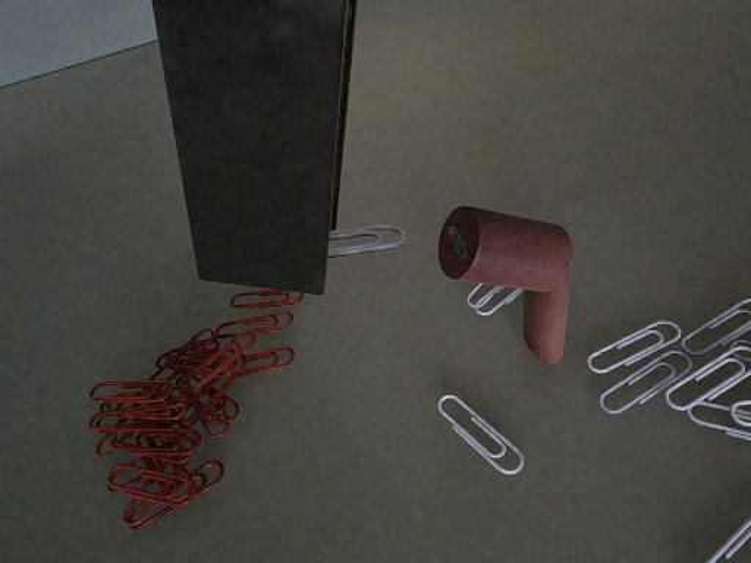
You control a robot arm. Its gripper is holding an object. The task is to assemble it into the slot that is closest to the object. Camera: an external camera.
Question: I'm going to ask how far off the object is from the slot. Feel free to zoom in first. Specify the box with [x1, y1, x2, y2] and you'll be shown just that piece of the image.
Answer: [250, 100, 490, 340]
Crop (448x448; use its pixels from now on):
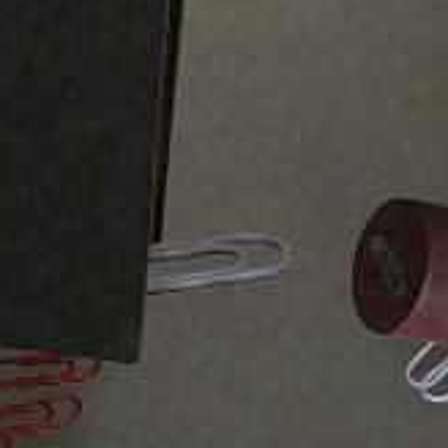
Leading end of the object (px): [290, 249]
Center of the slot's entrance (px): [388, 265]
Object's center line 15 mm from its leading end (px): [172, 266]
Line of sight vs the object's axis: 67°
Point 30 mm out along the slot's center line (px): [168, 227]
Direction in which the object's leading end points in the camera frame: [0.93, -0.17, 0.32]
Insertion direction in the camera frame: [0.90, 0.11, 0.41]
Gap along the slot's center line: 14.3 mm
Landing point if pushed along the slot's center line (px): [389, 266]
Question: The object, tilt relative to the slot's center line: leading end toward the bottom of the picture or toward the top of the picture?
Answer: Up
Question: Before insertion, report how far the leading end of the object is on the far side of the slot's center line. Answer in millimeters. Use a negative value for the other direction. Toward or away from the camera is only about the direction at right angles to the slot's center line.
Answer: -0.3
